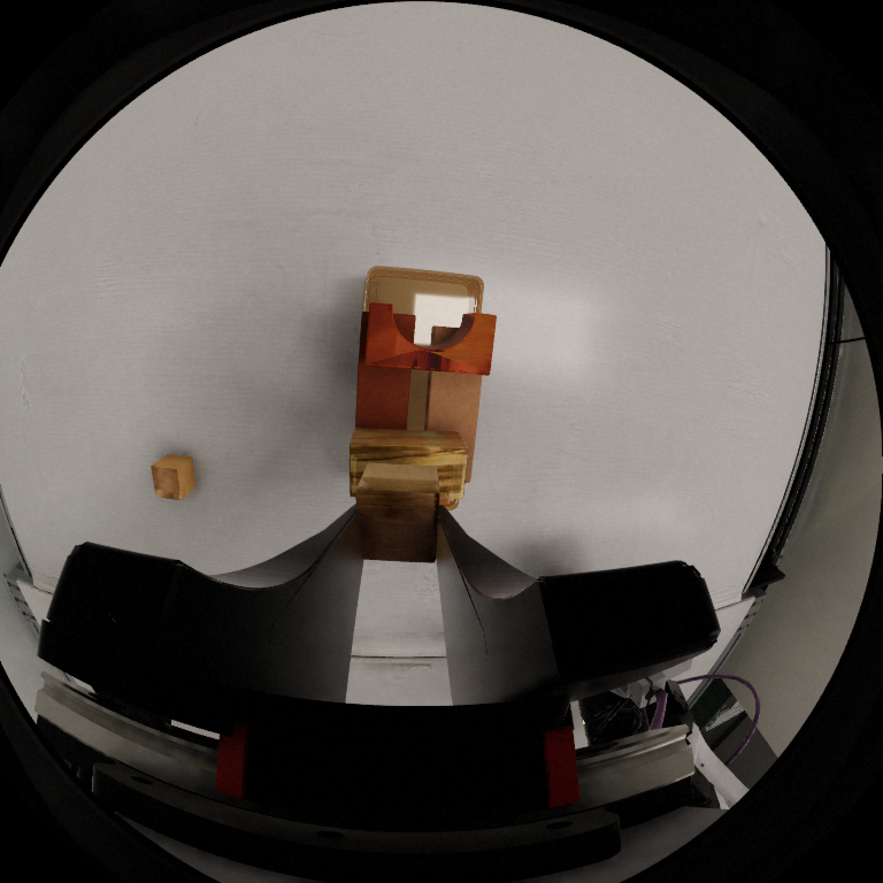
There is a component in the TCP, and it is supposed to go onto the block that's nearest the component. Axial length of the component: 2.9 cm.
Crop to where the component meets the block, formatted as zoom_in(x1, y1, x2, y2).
zoom_in(290, 370, 530, 610)
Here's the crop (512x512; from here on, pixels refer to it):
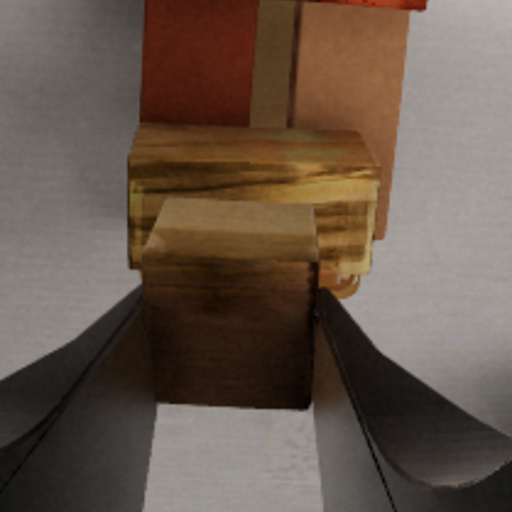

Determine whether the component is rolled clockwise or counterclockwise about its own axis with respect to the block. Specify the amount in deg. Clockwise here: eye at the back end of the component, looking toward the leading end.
0°

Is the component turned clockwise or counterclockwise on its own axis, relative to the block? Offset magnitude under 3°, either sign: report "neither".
neither

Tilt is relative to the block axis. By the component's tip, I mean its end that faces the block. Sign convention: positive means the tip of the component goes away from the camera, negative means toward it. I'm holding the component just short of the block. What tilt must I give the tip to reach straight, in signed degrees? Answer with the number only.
-3

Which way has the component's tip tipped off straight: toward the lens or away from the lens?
Away from the lens, by 3°.

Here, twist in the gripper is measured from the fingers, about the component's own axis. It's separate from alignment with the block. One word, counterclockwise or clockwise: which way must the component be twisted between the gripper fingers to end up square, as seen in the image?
counterclockwise

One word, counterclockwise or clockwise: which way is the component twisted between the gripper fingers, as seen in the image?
clockwise

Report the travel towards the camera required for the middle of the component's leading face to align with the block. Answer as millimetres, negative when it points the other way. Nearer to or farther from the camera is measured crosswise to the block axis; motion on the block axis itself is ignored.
-2.7

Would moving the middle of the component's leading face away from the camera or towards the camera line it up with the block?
Away

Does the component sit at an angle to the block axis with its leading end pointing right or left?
Right

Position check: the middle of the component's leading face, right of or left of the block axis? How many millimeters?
Left, 4.3 mm

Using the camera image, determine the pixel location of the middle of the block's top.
x=252, y=220

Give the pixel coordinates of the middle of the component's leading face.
x=237, y=268

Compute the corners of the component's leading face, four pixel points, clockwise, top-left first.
x=165, y=195, x=314, y=203, x=306, y=335, x=165, y=328

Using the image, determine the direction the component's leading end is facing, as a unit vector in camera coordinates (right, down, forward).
[-0.05, -0.26, 0.96]

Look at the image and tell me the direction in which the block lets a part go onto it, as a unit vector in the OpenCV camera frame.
[-0.13, -0.31, 0.94]

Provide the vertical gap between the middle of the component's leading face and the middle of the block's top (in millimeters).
30.2 mm

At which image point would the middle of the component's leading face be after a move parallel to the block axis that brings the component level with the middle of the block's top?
x=233, y=211
